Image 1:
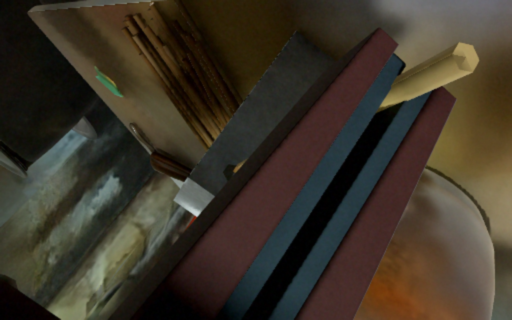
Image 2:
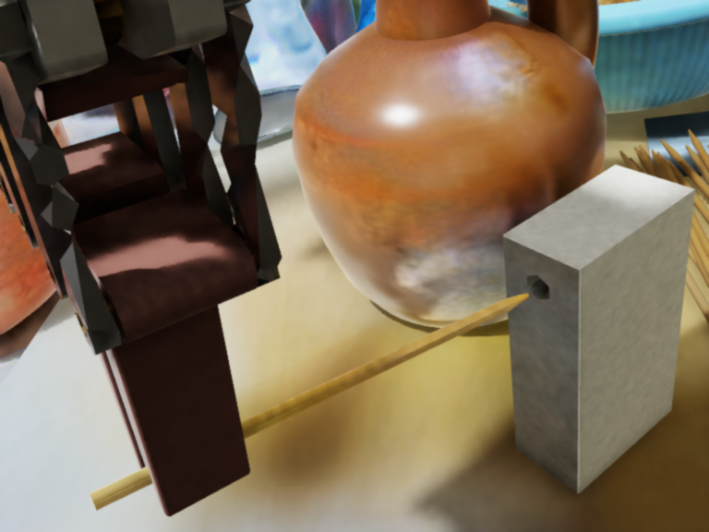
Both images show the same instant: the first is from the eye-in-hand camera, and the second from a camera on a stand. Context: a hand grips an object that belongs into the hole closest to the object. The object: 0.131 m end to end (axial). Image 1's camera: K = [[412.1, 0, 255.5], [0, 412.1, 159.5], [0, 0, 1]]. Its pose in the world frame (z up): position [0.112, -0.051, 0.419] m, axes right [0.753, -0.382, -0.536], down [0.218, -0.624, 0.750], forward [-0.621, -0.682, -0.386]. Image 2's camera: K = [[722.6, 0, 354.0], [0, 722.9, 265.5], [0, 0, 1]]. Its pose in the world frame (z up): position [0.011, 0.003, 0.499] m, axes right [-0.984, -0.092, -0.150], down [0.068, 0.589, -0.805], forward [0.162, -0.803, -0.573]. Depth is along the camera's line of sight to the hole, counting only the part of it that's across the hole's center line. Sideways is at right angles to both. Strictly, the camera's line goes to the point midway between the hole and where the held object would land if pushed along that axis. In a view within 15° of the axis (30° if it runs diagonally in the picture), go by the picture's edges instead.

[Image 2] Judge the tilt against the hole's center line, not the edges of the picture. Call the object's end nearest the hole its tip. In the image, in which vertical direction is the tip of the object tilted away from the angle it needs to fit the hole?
Down
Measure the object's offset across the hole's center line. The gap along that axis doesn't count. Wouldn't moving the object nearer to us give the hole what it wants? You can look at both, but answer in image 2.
No
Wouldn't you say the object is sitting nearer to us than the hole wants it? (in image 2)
Yes
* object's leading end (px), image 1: (234, 171)
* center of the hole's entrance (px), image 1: (233, 173)
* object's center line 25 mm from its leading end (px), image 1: (249, 163)
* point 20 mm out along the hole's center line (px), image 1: (245, 162)
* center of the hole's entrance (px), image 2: (537, 287)
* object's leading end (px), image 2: (527, 295)
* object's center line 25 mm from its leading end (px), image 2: (463, 325)
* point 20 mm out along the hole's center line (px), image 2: (491, 319)
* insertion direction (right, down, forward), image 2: [0.78, -0.45, 0.43]
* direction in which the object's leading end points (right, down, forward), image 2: [0.83, -0.32, 0.45]
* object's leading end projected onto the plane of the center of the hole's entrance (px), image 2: (539, 286)
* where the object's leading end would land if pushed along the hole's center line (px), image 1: (231, 174)
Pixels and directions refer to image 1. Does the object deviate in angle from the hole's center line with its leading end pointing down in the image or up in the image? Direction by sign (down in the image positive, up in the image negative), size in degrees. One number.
-8
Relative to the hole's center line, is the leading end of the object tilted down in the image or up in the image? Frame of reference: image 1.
up
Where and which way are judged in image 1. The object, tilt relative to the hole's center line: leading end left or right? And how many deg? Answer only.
1° right
